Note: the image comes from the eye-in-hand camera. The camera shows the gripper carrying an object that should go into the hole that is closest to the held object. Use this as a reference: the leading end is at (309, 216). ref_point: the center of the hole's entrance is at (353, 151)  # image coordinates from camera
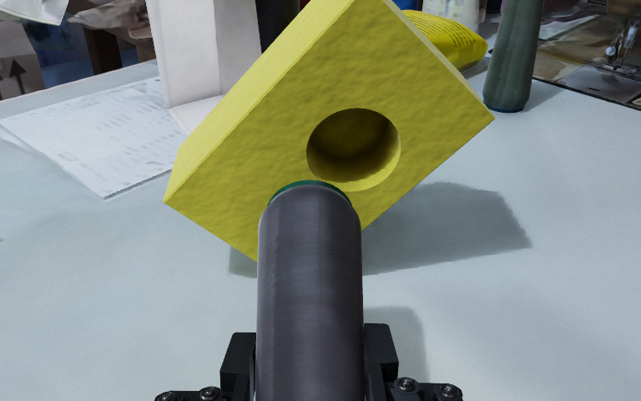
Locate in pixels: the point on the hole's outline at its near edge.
(347, 108)
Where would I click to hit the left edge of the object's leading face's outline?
(266, 222)
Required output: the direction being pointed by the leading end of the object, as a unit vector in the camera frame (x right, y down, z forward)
[-0.02, -0.58, 0.81]
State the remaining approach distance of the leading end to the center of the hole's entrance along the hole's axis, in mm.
36.0 mm
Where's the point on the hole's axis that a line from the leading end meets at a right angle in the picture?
(365, 197)
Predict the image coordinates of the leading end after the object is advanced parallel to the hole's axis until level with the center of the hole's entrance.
(305, 169)
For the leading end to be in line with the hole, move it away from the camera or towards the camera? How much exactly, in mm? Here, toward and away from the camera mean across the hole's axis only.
4.5 mm towards
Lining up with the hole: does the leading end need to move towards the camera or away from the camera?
Towards
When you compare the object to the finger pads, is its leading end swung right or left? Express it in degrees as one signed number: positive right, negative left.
-1
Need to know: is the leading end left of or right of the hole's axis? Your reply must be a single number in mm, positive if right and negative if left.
-22.4
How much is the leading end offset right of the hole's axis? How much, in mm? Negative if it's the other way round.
-22.4
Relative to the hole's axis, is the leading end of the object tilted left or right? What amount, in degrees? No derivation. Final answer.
3° right
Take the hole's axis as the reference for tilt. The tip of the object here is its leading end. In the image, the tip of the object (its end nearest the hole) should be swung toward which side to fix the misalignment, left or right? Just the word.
left
